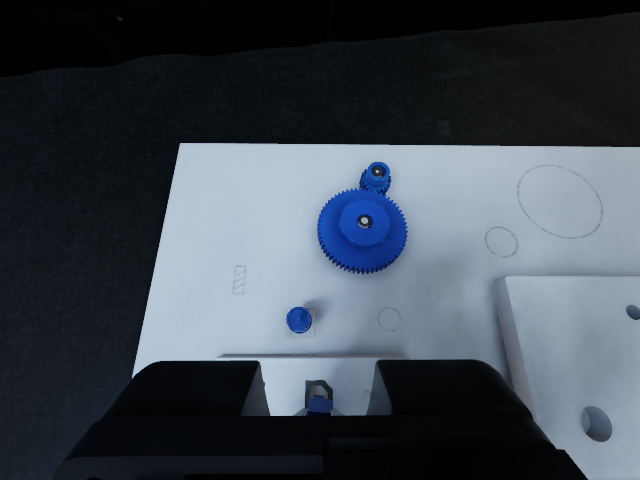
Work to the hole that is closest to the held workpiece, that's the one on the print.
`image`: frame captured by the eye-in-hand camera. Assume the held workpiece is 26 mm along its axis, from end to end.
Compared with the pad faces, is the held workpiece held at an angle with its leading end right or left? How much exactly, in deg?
Can't tell exactly from this view: somewhere between 12.0° left and 17.0° right. A closer look or another angle would help.

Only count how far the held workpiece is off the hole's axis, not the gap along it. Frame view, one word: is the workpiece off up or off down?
down

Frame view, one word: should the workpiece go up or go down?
up

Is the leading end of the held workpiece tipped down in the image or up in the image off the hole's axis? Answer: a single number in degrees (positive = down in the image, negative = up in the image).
-12.4

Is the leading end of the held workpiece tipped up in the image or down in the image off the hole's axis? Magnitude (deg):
up, 12.4°
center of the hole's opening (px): x=318, y=404
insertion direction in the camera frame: [-0.01, 0.35, 0.94]

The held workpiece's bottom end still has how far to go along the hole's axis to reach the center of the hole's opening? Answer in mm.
Unclear from nearly end-on: probably 0 to 7 mm. A look from the side would settle it.
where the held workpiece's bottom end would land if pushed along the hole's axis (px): x=318, y=409
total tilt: 12.5°
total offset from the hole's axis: 2.8 mm
